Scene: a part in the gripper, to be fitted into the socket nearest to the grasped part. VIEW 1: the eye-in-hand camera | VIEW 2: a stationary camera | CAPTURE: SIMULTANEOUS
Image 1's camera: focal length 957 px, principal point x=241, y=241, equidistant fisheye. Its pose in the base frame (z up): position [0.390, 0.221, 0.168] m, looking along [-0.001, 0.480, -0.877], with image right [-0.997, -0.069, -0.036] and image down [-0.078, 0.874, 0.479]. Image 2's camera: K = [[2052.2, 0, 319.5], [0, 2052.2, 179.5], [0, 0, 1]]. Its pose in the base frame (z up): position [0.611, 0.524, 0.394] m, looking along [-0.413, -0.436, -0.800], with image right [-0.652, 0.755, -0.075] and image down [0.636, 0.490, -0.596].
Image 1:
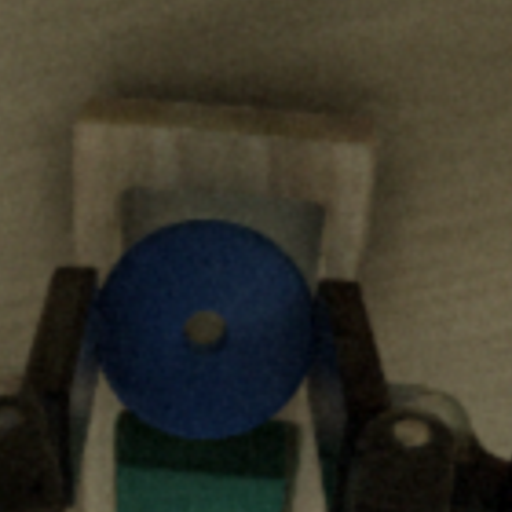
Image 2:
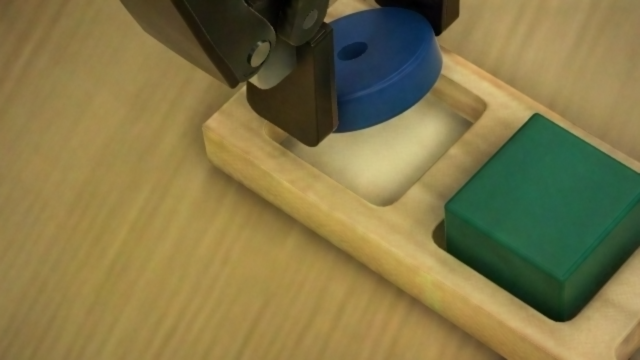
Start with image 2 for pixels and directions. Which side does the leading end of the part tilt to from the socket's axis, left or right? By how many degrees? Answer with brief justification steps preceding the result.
Leading end at x=366, y=87
10 mm back along its center line: x=352, y=51
If it were straight, that would be at x=364, y=59
The difference has a component of 10.9 px left
At about 4.39 px/mm, that's 10.9 / 4.39 = 2.5 mm
Its rear end leans asin(2.5 / 10) = 14° that way, so its leading end points right
=> Right, 14 degrees
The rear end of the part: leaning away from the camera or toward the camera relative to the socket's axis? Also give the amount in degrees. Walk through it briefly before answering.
If it were straight, the part would be seen about 39° from end-on
It's seen about 60° from end-on
Its rear end leans 60 - 39 = 21° away from the camera, so its leading end points toward the camera
=> Away, 21 degrees
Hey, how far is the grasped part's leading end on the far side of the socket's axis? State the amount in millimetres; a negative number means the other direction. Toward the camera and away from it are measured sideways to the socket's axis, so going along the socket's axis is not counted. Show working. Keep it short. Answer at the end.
Image 2: leading end at x=366, y=87, socket at x=374, y=117
Image 1: leading end at x=204, y=322, socket at x=217, y=287
Let g be the gap along the axis, d the offset away from image 2's camera, and s the offset to the right in image 2
s ≈ -1.3 mm
In image 2 it looks 7.1 mm out along the axis: 0.62 g + 0.78 d = 7.1
In image 1 it looks 6.5 mm out along the axis: 0.52 g - 0.61 d + 0.59 s = 6.5
Solving: g = 12.8 mm, d = -1.0 mm
=> -1.0
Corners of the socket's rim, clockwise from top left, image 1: x=113, y=185, x=334, y=202, x=311, y=378, x=112, y=362
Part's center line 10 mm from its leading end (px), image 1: x=205, y=332
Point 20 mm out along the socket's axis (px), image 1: x=210, y=348
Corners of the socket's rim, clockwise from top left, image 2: x=257, y=130, x=365, y=28, x=492, y=104, x=384, y=212
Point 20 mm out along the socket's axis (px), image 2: x=370, y=62
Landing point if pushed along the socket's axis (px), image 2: x=369, y=121
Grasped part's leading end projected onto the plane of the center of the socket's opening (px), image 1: x=208, y=285
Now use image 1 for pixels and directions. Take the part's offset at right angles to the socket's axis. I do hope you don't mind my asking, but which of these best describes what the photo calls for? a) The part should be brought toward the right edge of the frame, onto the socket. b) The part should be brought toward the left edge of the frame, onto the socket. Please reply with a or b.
a
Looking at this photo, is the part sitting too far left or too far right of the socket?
It's sitting too far left.
